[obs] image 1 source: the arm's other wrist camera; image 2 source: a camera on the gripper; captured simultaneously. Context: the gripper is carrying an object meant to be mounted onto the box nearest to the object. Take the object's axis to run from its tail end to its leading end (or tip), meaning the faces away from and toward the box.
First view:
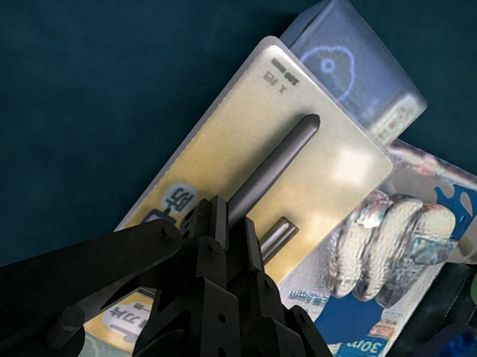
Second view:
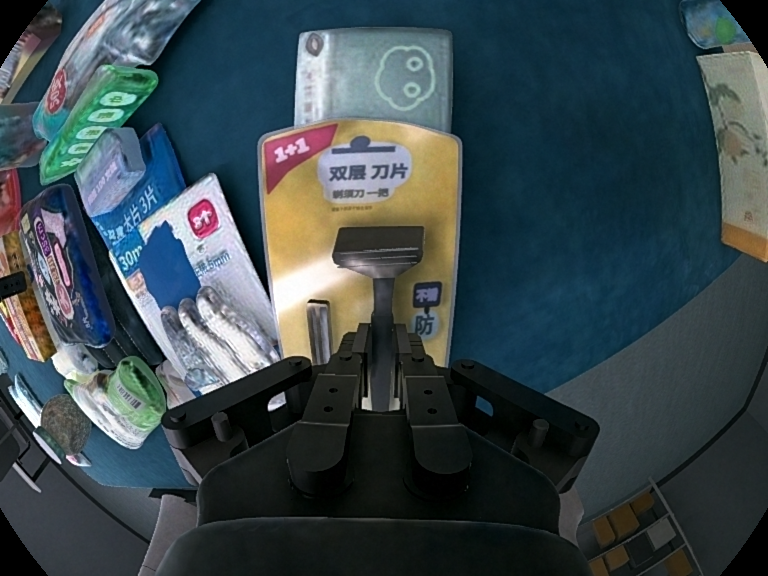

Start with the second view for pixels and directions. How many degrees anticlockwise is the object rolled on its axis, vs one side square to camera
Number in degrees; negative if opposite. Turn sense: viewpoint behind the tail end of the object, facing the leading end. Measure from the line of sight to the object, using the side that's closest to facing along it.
+9

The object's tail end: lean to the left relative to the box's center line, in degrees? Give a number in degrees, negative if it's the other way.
0

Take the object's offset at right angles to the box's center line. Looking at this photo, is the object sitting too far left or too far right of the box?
It's sitting too far left.

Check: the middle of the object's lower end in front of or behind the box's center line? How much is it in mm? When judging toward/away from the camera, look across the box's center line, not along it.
Behind, 8.4 mm

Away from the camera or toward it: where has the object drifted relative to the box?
Away from it

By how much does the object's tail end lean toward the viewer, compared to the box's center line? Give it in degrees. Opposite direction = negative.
0

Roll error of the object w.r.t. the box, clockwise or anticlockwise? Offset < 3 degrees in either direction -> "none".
none

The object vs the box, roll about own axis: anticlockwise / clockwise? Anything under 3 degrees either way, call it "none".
none
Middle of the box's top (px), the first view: [206, 246]
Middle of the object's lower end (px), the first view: [218, 241]
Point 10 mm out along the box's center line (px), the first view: [206, 256]
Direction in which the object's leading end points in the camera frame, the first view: [-0.13, -0.35, 0.93]
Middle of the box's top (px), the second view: [366, 293]
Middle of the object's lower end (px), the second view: [362, 310]
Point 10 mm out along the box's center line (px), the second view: [365, 301]
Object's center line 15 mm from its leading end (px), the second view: [360, 323]
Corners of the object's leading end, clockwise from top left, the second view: [257, 126], [467, 121], [438, 431], [297, 429]
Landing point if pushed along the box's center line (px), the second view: [363, 307]
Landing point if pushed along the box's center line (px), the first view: [218, 238]

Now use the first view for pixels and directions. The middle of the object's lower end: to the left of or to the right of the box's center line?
Right

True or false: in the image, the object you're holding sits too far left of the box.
False
